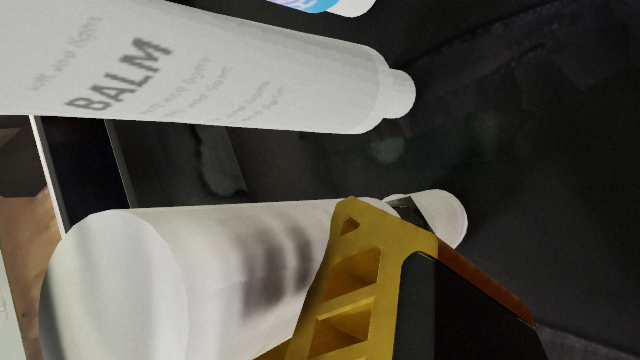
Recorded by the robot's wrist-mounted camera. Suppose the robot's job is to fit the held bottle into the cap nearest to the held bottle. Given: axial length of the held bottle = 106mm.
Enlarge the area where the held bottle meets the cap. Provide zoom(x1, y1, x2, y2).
zoom(280, 80, 560, 360)
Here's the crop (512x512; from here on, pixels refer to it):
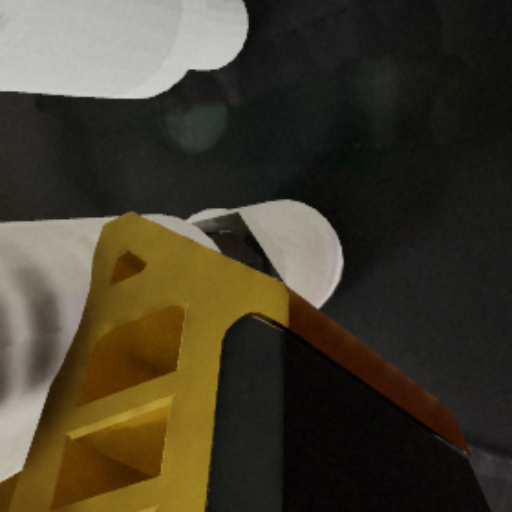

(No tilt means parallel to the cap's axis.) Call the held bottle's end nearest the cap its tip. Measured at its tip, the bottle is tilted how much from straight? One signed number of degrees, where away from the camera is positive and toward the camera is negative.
+9°

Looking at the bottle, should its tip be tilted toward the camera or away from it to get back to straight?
toward

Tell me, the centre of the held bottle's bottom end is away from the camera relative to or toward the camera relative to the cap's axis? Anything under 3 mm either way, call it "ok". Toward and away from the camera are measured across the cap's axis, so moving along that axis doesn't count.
ok

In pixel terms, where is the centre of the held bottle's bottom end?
[217, 280]

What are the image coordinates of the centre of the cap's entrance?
[222, 278]

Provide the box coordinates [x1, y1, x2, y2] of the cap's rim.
[175, 222, 273, 333]

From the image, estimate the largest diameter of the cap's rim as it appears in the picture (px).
112 px

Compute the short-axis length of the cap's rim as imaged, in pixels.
96 px

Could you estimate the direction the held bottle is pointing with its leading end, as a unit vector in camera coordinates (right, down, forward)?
[0.50, -0.03, 0.86]

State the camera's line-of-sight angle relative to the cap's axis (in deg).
31°

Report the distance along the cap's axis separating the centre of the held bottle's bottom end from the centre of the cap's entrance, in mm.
1.9 mm

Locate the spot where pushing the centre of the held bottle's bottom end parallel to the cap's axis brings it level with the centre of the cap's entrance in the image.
[222, 278]

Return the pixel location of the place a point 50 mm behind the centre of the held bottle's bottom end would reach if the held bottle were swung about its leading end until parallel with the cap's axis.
[16, 337]
